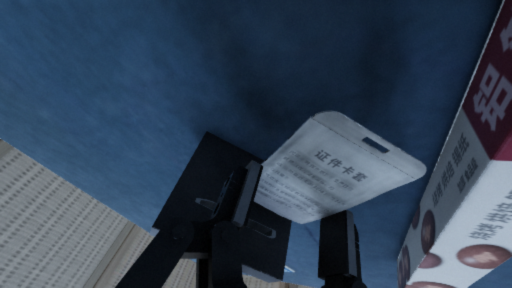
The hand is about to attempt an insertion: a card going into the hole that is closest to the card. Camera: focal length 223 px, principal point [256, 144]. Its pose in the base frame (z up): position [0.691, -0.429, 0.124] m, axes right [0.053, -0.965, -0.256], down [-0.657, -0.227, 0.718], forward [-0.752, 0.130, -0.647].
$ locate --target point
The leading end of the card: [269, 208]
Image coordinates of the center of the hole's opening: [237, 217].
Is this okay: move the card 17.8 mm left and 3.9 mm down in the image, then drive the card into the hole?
Yes. It's already straight, so go ahead.

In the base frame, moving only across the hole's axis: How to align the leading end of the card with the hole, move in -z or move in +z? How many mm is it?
+z, 8.8 mm

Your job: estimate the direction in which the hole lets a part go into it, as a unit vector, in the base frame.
[-0.92, 0.38, 0.00]

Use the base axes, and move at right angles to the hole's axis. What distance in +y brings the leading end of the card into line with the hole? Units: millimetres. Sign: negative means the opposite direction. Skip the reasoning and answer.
14.7

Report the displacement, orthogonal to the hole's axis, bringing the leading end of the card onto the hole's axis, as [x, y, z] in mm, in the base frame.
[6.1, 14.7, 8.8]
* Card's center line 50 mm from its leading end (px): [311, 182]
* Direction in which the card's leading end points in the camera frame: [-0.42, 0.51, 0.76]
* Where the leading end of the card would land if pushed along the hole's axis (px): [258, 215]
